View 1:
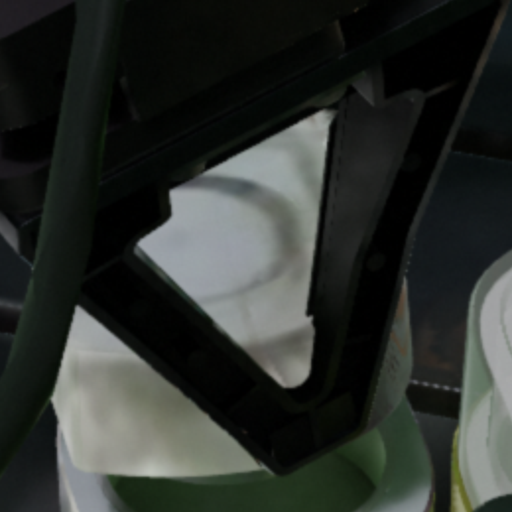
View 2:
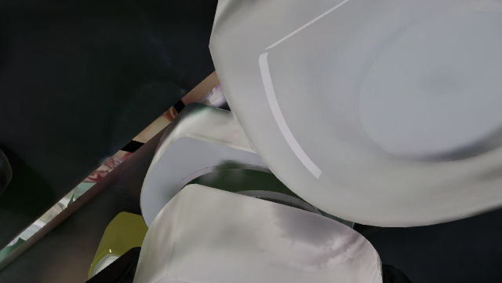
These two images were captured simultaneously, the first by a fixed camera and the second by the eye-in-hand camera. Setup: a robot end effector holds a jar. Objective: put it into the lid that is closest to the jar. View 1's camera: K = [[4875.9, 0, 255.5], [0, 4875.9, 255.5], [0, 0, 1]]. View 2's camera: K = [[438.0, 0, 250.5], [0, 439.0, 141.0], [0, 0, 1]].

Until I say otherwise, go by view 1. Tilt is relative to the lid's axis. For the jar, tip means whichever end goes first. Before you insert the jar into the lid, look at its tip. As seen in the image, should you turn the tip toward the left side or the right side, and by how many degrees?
The left side, 3 degrees
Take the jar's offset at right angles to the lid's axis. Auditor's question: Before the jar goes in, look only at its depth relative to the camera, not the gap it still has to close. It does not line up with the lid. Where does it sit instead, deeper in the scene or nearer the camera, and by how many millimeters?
Deeper in the scene, 3.8 mm
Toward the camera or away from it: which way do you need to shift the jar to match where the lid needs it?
Toward
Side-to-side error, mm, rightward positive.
-2.4 mm
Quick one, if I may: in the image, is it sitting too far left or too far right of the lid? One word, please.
left
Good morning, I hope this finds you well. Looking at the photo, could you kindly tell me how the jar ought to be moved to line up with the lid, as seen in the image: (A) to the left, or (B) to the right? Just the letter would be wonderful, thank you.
B
